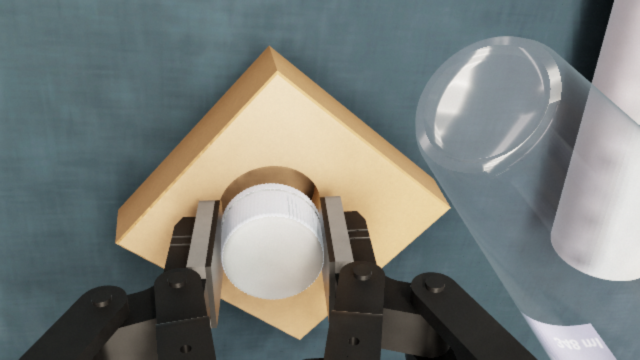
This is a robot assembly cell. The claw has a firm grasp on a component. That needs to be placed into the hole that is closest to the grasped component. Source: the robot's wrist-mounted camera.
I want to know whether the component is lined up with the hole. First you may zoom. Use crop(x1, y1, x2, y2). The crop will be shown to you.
crop(180, 110, 390, 320)
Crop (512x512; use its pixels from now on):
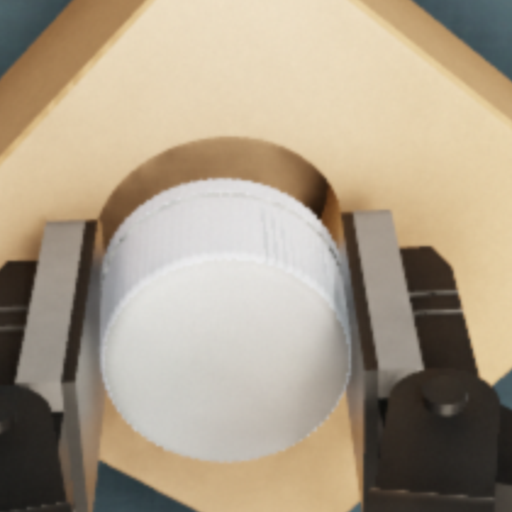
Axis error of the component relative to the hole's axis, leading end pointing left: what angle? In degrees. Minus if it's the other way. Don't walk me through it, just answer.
-6
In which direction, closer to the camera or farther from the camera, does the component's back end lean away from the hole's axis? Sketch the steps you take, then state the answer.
Leading end at (222, 284)
10 mm back along its center line: (222, 326)
If it were straight, that would be at (233, 332)
The difference has a component of 7.9 px closer to the camera
At about 6.0 px/mm, that's 7.9 / 6.0 = 1.3 mm
Its back end leans asin(1.3 / 10) = 7° that way, so its leading end points farther from the camera
Answer: Closer
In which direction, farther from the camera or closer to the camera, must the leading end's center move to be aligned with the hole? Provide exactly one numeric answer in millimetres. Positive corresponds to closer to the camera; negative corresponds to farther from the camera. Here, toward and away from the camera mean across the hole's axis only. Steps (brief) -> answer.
Leading end at (222, 284), hole at (219, 242)
Gap along the axis ≈ 6.3 mm
Pushed straight in, it lands at (216, 255)
Its miss has a component of 12.7 px farther from the camera
Scale that way ≈ 5.86 px/mm
Offset = 12.7 / 5.86 = 2.2 mm
Answer: +2.2
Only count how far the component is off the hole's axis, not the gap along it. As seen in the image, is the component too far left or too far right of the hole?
Too far left
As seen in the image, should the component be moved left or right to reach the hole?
Right
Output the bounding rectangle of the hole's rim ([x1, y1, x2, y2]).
[93, 136, 343, 339]
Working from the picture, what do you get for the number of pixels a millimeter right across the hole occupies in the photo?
7.4
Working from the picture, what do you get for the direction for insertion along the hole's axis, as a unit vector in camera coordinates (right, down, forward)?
[-0.19, -0.56, 0.81]
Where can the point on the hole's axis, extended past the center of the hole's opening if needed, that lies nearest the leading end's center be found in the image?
(226, 270)
